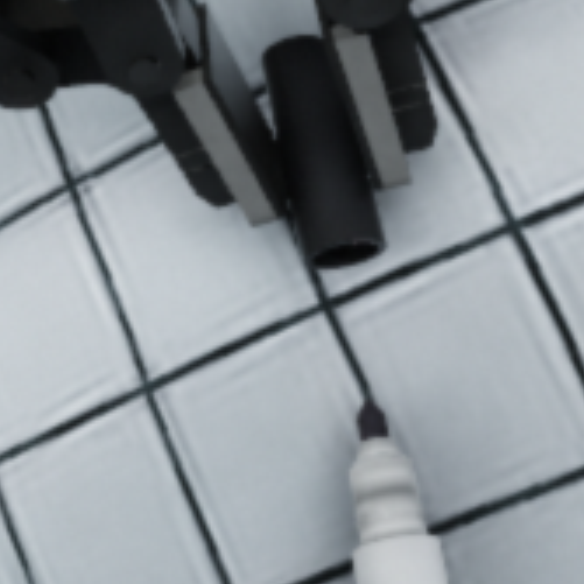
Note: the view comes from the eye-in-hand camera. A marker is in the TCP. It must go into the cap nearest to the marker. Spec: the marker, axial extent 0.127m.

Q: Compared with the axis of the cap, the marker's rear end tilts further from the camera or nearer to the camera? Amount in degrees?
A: Nearer, 8 degrees
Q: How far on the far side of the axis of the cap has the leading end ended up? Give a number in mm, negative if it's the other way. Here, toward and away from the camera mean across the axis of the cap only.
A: -5.0
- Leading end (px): [367, 399]
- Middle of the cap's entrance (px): [345, 254]
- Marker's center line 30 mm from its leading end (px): [399, 569]
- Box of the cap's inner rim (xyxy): [312, 242, 378, 266]
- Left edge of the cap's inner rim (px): [312, 262]
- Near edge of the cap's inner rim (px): [343, 244]
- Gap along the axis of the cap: 28.0 mm
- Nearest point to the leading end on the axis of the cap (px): [379, 402]
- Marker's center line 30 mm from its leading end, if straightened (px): [404, 570]
